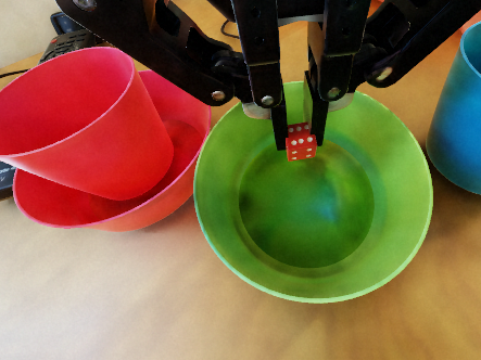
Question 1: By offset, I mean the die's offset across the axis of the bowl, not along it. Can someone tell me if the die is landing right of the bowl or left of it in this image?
It's landing left of it.
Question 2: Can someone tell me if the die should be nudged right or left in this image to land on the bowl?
It should be nudged right.
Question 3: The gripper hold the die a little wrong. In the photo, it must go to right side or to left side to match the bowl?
Right side
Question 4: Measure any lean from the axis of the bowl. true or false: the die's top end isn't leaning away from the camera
true
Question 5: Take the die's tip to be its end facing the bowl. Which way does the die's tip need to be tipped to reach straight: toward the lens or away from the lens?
Toward the lens, by 7°.
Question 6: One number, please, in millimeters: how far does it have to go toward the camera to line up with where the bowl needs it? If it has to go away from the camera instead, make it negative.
+7 mm
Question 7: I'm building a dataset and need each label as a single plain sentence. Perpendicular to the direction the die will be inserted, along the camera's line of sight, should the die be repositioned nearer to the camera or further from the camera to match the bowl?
It should be repositioned nearer to the camera.
